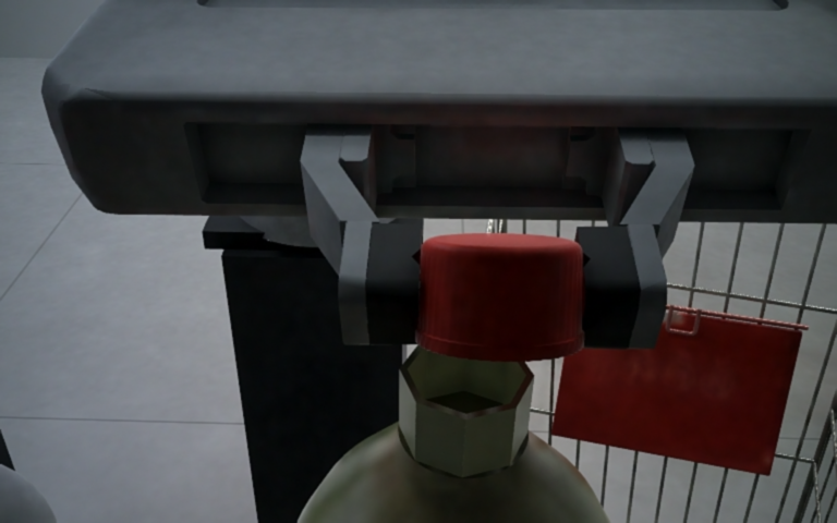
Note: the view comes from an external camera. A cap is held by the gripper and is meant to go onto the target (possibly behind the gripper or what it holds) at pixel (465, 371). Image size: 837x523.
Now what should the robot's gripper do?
Swing the cap's top 3° to the right and 26° nearer to the camera, pivoting on its lower end. Move the cap 5.7 mm to the left. Then guide it straight on.

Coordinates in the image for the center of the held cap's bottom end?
x=498, y=341

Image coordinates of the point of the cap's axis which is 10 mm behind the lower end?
x=500, y=288

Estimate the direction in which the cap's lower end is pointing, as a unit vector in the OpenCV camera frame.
[-0.01, 0.99, 0.13]

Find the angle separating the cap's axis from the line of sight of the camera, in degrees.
77

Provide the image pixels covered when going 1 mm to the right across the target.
5.3

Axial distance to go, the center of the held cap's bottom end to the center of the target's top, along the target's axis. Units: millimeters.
7.3 mm

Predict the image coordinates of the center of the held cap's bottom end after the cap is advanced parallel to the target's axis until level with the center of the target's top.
x=496, y=371

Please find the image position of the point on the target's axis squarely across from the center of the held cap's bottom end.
x=467, y=341
